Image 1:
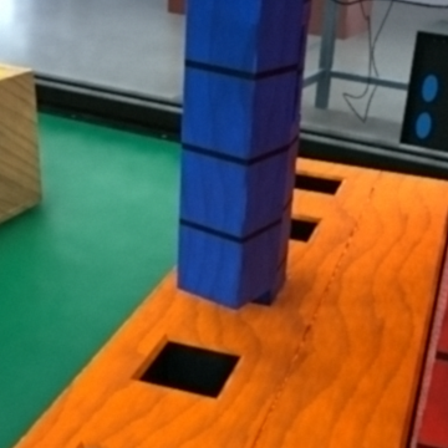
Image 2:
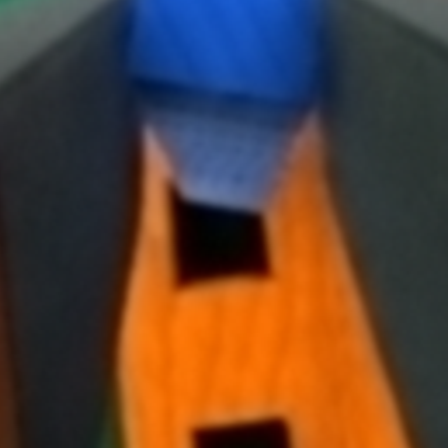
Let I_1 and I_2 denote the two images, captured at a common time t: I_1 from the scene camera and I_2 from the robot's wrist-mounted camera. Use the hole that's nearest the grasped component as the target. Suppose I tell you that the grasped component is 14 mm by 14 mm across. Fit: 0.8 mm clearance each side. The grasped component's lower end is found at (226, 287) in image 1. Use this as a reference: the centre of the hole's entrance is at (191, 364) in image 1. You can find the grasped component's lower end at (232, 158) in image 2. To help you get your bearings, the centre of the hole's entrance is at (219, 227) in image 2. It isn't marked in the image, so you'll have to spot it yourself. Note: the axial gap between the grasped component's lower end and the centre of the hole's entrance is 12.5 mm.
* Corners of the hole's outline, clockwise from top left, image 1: (167, 334), (244, 351), (218, 397), (133, 378)
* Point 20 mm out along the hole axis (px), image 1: (194, 270)
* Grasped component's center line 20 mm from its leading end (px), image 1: (233, 189)
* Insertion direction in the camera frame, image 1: [-0.06, 0.87, 0.48]
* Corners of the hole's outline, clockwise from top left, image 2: (164, 181), (262, 168), (275, 275), (175, 289)
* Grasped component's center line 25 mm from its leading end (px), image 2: (232, 144)
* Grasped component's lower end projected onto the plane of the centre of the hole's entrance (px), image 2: (232, 162)
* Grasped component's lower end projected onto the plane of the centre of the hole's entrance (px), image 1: (223, 342)
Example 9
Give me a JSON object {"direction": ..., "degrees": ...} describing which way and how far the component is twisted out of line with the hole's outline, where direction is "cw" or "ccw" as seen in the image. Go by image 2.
{"direction": "cw", "degrees": 16}
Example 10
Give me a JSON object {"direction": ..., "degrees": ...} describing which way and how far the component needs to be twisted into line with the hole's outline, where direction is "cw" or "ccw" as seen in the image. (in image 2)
{"direction": "ccw", "degrees": 16}
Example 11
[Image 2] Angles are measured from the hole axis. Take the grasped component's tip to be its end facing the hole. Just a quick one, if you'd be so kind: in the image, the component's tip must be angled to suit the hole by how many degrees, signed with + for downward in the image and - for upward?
-2°
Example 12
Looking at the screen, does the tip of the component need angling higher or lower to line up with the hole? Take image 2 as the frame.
Higher
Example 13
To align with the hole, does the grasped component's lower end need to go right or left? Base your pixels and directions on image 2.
Left
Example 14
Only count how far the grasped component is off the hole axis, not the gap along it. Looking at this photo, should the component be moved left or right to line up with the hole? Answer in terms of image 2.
It should be moved left.
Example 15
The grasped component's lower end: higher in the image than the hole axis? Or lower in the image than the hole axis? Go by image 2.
Higher
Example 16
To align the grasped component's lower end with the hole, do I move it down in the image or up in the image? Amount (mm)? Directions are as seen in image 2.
10.0 mm down
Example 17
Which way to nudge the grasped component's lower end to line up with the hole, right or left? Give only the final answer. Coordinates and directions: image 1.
Left
